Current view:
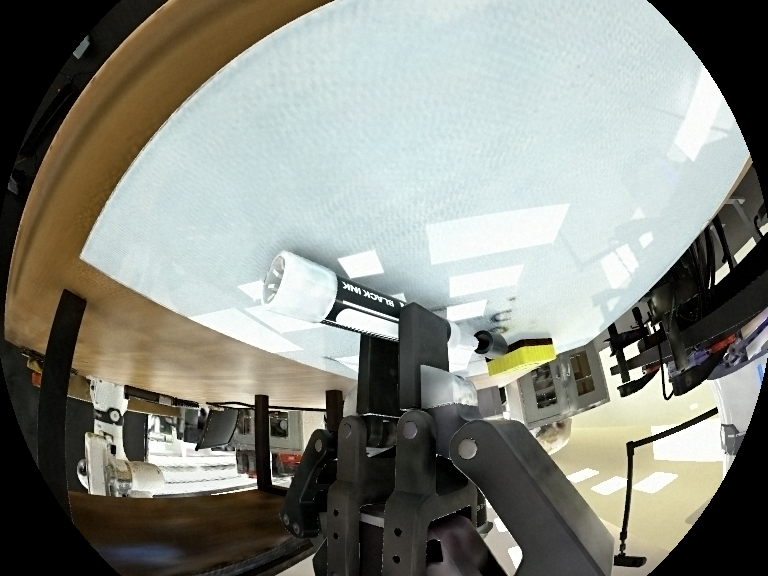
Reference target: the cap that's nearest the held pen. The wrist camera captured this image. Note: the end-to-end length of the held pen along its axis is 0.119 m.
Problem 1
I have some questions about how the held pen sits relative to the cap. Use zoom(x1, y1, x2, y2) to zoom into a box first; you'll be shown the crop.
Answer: zoom(420, 300, 520, 400)
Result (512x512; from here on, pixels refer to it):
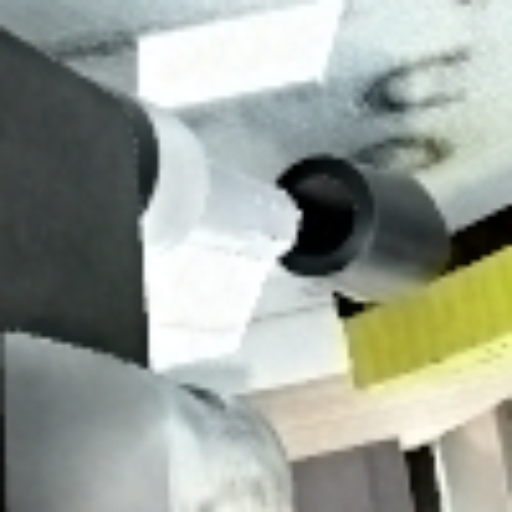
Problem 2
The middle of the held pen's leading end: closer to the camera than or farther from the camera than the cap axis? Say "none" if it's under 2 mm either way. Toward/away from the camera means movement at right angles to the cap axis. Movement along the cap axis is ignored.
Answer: none
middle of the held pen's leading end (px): (265, 224)
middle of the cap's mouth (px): (317, 216)
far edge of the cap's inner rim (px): (282, 205)
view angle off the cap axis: 25°
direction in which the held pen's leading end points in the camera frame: [0.70, 0.30, 0.65]
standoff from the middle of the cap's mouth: 12.5 mm
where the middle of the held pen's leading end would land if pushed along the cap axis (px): (308, 236)
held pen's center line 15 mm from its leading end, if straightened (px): (205, 206)
